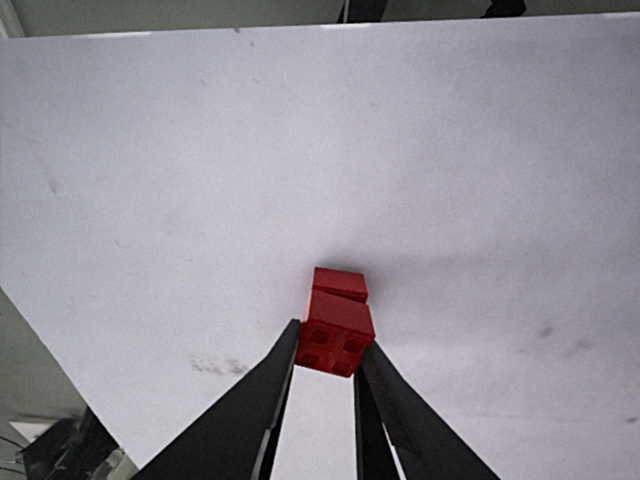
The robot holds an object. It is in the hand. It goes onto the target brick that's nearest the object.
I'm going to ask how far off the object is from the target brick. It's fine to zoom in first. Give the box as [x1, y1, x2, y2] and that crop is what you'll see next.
[270, 260, 400, 390]
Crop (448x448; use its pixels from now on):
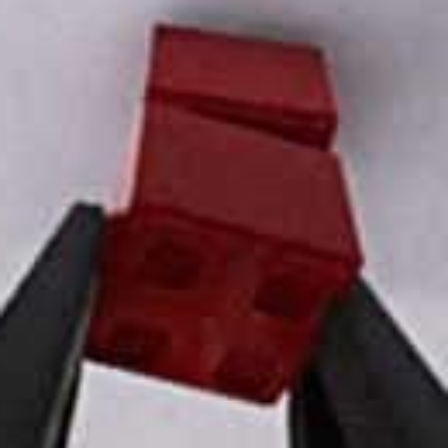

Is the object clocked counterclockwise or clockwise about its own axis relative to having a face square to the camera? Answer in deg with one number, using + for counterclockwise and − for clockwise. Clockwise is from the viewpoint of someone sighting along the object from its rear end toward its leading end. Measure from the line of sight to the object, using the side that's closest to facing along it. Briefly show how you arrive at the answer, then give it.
Across its leading end, its midline runs from (116, 174) to (303, 226)
Square to the camera, that would run from (112, 198) to (310, 202)
So it's rolled about 19° clockwise
Answer: -19

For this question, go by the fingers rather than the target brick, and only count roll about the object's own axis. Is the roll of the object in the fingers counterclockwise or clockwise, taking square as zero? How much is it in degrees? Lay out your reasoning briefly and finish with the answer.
Across its leading end, its midline runs from (116, 174) to (303, 226)
Square in the fingers, that would run from (113, 186) to (307, 215)
So it's rolled about 9° clockwise
Answer: 9° clockwise

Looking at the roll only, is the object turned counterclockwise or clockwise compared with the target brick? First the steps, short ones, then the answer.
Across its leading end, its midline runs from (116, 174) to (303, 226)
Matched to the target brick, that would run from (113, 185) to (307, 215)
So it's rolled about 9° clockwise
Answer: clockwise

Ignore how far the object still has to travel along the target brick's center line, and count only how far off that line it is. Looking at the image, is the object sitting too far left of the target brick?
Yes

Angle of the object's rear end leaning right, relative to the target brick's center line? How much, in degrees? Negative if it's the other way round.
0
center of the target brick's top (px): (225, 185)
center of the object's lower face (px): (210, 200)
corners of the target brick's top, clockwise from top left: (150, 100), (334, 129), (293, 261), (127, 236)
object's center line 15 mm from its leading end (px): (210, 282)
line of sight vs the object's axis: 45°
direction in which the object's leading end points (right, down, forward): [0.05, -0.41, 0.91]
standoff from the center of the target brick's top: 3.4 mm
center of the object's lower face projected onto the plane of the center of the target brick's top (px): (210, 184)
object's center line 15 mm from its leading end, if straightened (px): (210, 282)
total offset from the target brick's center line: 2.4 mm
